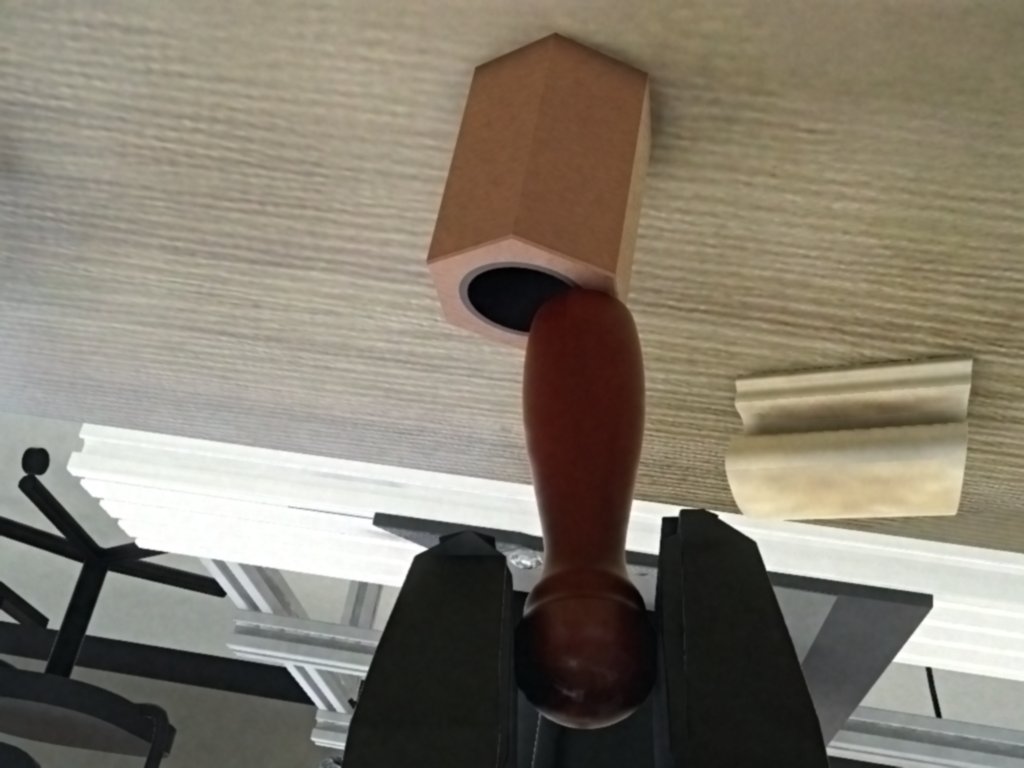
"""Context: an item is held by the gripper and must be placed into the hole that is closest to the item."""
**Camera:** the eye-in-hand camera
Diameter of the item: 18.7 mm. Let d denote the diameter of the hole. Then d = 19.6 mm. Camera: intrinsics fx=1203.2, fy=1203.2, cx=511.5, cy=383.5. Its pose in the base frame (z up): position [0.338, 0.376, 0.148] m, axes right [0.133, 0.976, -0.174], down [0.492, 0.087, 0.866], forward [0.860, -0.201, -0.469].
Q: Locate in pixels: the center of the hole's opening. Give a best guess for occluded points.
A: (525, 301)
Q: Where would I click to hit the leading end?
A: (583, 327)
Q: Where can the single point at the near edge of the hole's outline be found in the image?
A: (530, 268)
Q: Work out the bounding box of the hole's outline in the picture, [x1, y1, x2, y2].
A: [467, 267, 584, 333]
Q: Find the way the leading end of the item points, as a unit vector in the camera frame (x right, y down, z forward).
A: [0.04, -0.66, 0.75]
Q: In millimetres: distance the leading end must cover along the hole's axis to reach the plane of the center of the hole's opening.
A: 4 mm
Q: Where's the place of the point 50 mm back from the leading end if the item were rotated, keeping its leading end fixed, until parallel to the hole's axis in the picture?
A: (532, 624)
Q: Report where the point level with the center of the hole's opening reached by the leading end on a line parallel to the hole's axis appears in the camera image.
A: (586, 308)
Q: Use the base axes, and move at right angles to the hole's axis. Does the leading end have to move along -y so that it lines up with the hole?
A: yes
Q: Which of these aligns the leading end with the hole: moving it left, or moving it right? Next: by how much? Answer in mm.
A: left, 10 mm
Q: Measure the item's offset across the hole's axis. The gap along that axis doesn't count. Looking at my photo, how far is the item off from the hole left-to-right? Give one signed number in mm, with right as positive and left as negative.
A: +10 mm
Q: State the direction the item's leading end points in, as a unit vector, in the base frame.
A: [0.32, -0.17, -0.93]
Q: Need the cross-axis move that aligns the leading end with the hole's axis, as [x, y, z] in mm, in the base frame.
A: [-0.6, -10.2, 0.0]
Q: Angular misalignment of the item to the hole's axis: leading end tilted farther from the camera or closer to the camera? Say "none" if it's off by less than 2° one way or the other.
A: farther
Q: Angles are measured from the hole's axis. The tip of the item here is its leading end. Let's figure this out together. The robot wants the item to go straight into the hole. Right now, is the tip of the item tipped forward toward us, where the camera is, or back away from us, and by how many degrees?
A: Back away from us, 21 degrees.
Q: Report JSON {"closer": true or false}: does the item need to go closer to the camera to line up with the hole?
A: {"closer": false}
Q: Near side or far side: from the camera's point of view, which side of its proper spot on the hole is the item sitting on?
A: Near side
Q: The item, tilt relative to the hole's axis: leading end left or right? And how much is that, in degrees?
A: left, 6°
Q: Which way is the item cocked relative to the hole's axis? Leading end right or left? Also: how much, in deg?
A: left, 6°
